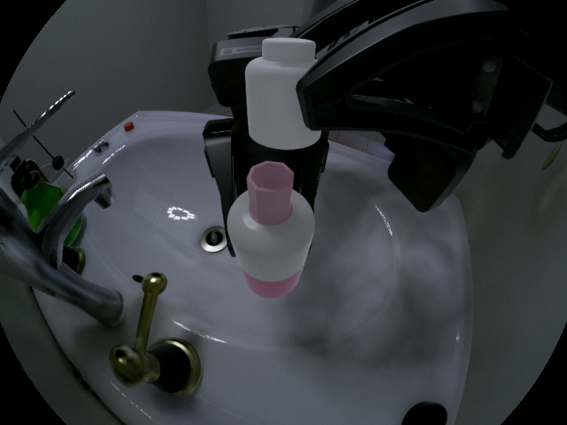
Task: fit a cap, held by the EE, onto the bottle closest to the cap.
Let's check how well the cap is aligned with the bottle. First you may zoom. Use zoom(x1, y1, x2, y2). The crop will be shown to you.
zoom(160, 0, 400, 240)
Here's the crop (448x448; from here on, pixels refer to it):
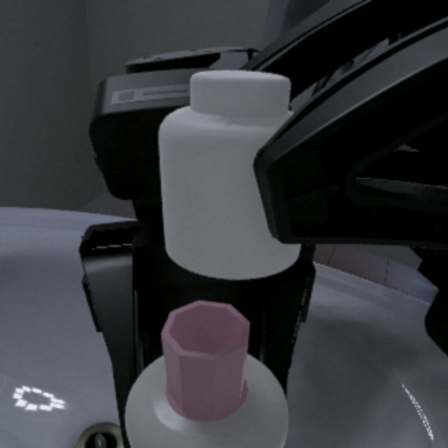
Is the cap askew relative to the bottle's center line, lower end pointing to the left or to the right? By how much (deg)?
1° right
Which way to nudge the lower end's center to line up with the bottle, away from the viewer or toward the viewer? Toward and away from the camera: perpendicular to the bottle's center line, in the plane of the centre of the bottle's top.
toward
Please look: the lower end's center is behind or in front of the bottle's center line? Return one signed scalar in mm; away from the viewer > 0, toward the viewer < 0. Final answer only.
1.4
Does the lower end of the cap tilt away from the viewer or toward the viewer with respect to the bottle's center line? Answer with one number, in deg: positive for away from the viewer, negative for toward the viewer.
0
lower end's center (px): [232, 241]
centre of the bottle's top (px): [206, 327]
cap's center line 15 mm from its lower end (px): [236, 162]
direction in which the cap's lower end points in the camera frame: [-0.03, 0.61, 0.79]
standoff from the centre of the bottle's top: 19.6 mm
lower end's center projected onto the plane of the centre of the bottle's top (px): [228, 323]
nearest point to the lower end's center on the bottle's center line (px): [207, 244]
